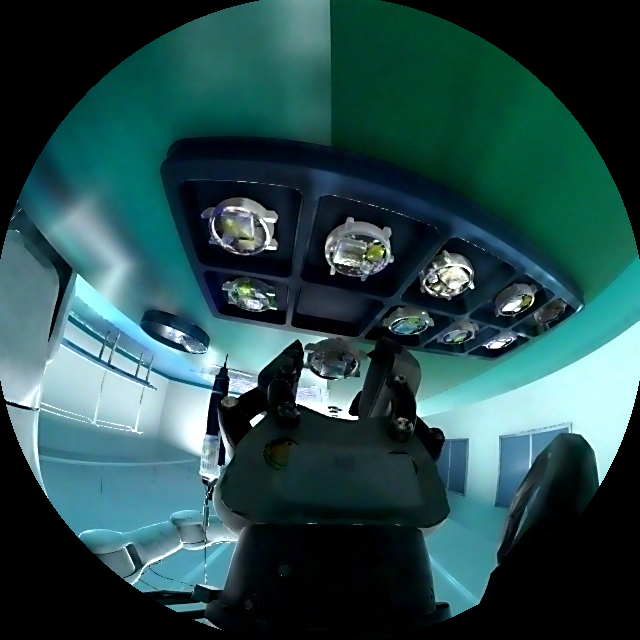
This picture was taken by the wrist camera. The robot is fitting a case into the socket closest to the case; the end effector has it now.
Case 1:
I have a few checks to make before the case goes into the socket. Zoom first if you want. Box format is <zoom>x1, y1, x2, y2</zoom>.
<zoom>270, 240, 440, 410</zoom>
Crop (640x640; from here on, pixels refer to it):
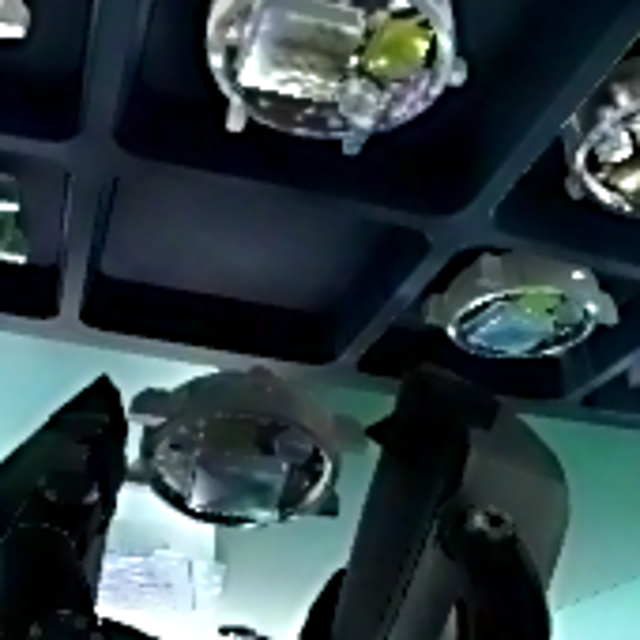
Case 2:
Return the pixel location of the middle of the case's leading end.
(241, 434)
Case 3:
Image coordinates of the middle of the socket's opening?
(238, 286)
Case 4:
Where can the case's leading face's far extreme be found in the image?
(236, 491)
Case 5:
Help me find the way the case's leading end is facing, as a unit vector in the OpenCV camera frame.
[0.09, -0.64, 0.76]
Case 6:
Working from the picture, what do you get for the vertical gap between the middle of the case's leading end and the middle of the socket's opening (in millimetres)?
32.1
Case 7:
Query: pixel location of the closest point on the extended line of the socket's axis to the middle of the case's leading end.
(227, 433)
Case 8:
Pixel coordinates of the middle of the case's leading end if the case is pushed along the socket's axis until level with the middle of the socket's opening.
(252, 286)
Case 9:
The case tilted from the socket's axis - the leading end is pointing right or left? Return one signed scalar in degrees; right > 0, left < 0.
-0.3
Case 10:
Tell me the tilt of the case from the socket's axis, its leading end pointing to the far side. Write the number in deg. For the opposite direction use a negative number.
21.4
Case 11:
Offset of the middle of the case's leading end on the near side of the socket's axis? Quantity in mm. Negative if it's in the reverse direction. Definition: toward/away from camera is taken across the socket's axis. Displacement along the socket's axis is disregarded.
0.3
